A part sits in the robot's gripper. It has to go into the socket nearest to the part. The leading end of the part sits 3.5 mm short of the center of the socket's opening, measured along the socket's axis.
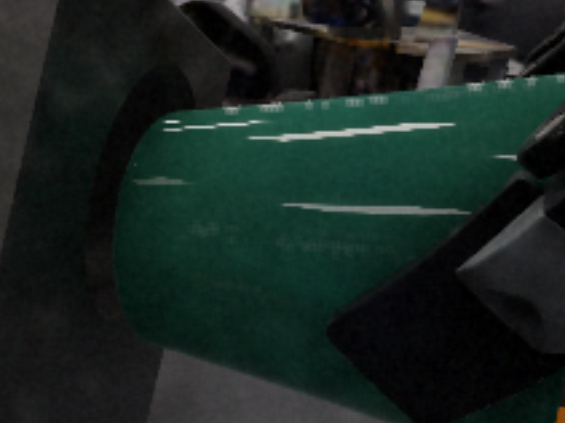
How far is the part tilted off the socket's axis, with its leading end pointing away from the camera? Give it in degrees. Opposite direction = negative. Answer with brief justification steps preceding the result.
If it were straight, the part would be seen about 70° from end-on
It's seen about 66° from end-on
Its tail end leans 70 - 66 = 4° closer to the camera, so its leading end points farther from the camera
Answer: 4
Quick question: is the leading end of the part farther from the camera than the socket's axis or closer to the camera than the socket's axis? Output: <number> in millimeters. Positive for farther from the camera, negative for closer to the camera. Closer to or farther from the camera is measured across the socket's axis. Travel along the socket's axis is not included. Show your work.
Leading end at (159, 223), socket at (148, 194)
Gap along the axis ≈ 3.5 mm
Pushed straight in, it lands at (147, 220)
Its miss has a component of 4.9 px farther from the camera
Scale that way ≈ 1.4 px/mm
Offset = 4.9 / 1.4 = 3.5 mm
Answer: 3.5
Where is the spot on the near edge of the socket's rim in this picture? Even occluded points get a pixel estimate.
(94, 178)
